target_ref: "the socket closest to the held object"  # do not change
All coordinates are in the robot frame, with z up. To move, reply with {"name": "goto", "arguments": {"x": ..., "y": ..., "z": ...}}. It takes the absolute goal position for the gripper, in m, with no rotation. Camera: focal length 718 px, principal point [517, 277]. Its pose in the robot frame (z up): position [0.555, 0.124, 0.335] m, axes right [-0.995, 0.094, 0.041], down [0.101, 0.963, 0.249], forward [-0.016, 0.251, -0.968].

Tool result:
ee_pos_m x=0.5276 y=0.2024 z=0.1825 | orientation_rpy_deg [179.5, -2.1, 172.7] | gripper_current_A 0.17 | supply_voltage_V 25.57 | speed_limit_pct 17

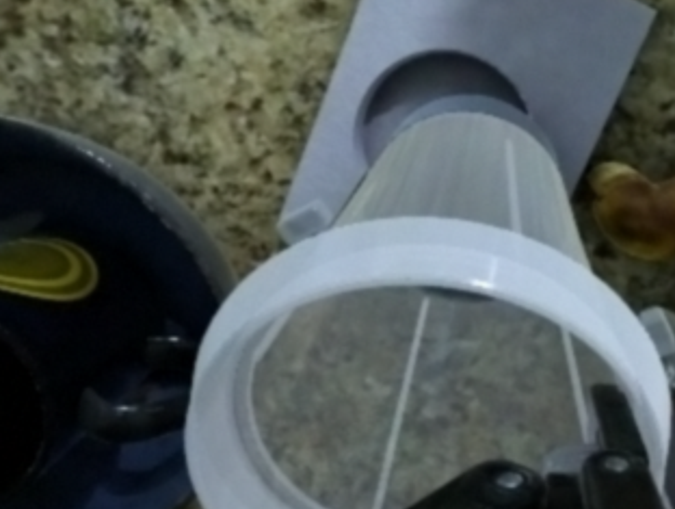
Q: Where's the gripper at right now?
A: x=0.5276 y=0.2024 z=0.1825

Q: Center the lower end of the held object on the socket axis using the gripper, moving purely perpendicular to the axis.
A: {"name": "goto", "arguments": {"x": 0.5375, "y": 0.1882, "z": 0.1825}}
